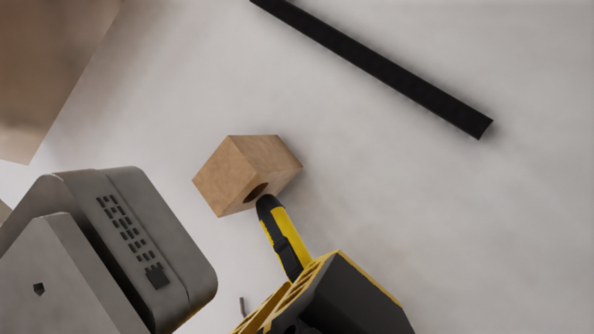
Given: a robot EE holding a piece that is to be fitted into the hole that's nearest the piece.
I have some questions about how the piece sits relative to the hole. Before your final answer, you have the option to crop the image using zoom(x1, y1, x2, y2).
zoom(210, 140, 360, 290)
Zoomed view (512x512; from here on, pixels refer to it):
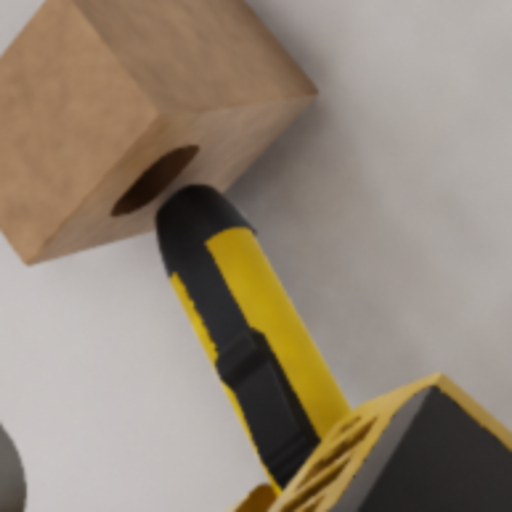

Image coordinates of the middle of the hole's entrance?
(154,181)

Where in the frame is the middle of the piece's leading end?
(183,200)

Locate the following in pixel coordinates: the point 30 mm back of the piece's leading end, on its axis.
(274,371)

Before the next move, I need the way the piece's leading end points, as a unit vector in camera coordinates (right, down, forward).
[-0.46, -0.76, 0.46]

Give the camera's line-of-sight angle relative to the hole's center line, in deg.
73°

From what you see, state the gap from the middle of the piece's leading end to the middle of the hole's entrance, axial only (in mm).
2.2 mm

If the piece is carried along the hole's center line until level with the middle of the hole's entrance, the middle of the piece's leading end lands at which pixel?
(174,189)

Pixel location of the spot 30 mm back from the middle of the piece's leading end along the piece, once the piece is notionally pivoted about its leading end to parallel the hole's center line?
(305,360)

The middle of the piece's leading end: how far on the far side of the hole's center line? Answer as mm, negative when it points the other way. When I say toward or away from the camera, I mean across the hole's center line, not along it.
9.8

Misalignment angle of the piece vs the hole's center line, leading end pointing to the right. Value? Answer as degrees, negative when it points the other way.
8

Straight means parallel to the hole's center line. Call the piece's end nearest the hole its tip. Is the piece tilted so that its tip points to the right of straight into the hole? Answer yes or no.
yes

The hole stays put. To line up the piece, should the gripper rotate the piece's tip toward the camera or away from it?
Rotate the tip 10° toward the camera.

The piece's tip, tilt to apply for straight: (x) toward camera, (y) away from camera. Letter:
x
